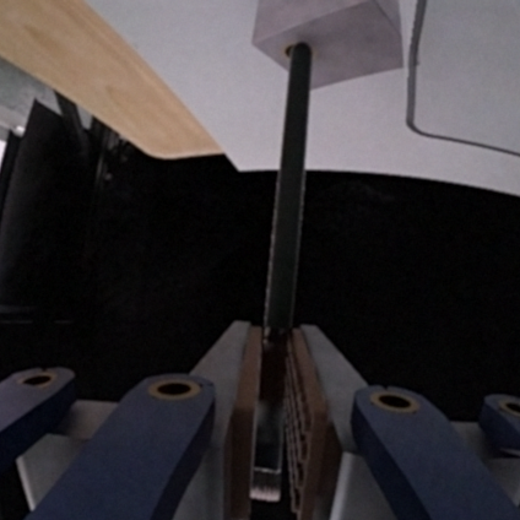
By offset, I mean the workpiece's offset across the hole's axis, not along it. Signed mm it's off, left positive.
-0.8 mm
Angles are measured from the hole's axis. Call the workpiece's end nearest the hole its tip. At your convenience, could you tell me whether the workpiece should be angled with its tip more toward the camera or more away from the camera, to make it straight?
Toward
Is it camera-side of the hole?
Yes.
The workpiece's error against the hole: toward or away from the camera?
Toward
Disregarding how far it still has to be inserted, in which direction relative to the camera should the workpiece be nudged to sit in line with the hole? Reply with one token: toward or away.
away
